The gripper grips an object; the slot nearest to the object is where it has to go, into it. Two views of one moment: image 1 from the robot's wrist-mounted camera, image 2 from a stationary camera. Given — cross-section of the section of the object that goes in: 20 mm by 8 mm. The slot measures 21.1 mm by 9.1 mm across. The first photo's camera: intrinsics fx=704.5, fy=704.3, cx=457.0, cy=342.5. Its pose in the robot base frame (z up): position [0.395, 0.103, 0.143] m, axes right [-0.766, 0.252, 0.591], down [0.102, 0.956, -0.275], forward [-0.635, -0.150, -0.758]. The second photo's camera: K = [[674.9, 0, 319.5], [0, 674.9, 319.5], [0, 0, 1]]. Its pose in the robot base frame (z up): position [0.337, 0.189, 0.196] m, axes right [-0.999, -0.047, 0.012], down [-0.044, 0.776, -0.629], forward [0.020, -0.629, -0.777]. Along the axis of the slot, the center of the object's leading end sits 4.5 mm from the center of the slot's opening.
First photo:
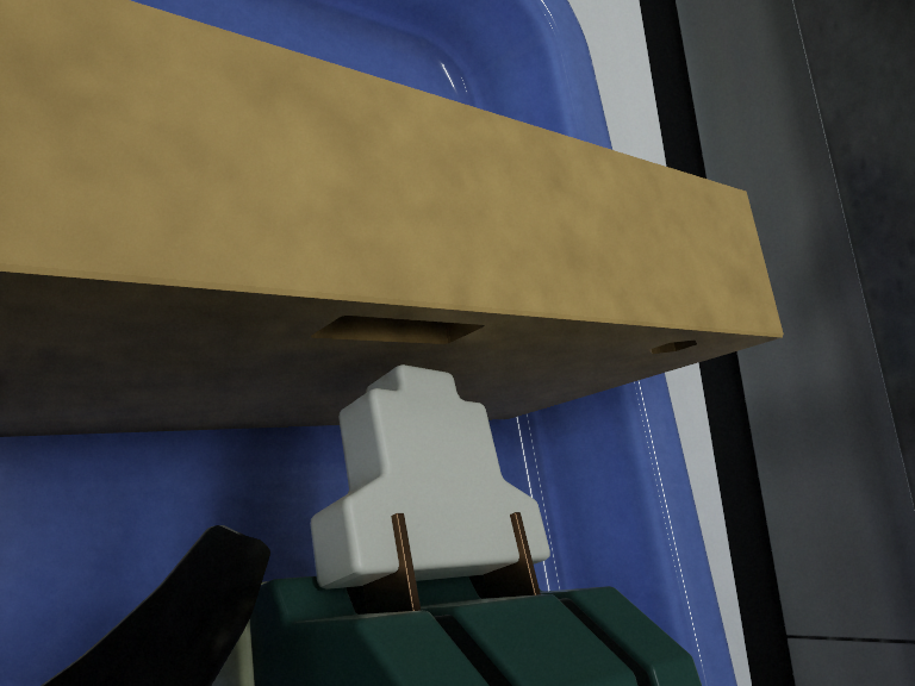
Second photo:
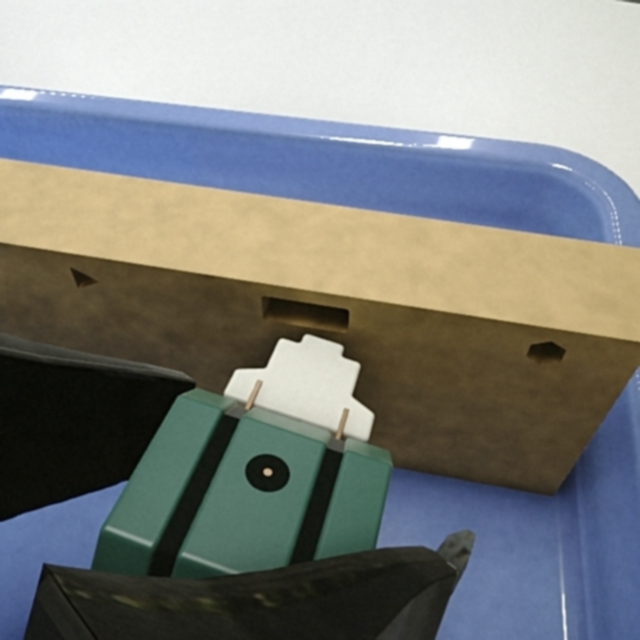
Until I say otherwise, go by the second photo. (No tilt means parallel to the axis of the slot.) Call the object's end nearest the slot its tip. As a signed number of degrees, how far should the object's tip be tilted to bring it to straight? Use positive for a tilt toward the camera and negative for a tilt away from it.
+11°
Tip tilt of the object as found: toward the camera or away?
As found, the tip is tilted 11° away from the camera.
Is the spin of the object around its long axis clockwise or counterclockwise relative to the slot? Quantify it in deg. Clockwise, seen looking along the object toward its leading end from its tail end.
clockwise, 8 degrees
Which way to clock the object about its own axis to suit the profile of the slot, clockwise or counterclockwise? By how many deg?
counterclockwise, 8 degrees
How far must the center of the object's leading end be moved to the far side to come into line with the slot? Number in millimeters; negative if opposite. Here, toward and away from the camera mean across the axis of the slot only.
-6.1
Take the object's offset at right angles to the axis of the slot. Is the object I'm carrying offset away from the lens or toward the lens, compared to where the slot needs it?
It's offset away from the lens.
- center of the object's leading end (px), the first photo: (409, 379)
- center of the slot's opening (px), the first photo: (400, 331)
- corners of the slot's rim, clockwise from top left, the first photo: (308, 337), (342, 315), (487, 325), (446, 344)
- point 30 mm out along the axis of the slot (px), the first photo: (430, 578)
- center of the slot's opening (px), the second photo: (305, 314)
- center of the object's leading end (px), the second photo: (321, 350)
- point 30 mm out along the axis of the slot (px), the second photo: (275, 422)
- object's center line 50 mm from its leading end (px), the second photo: (256, 523)
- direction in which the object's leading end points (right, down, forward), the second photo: [0.25, -0.61, 0.75]
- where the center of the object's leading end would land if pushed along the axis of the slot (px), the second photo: (325, 335)
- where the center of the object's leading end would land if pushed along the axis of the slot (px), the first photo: (405, 347)
